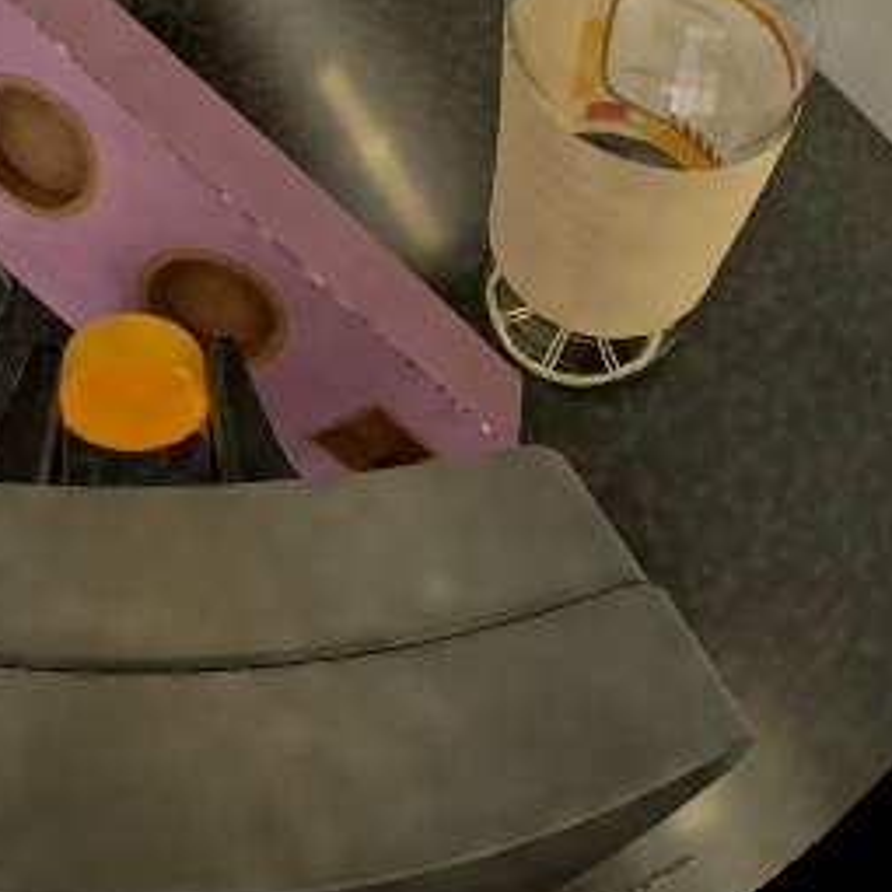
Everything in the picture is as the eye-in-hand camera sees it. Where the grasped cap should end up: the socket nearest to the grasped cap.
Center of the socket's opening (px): (209, 313)
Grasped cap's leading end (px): (132, 361)
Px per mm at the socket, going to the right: 4.5
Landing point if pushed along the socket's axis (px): (172, 300)

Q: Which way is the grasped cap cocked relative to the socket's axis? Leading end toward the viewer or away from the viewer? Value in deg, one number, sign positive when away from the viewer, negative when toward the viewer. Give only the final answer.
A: +12

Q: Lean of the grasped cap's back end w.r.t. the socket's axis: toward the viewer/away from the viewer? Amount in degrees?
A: 12° toward

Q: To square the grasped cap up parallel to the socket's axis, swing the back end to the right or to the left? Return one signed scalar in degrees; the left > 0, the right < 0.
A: +23
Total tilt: 25°
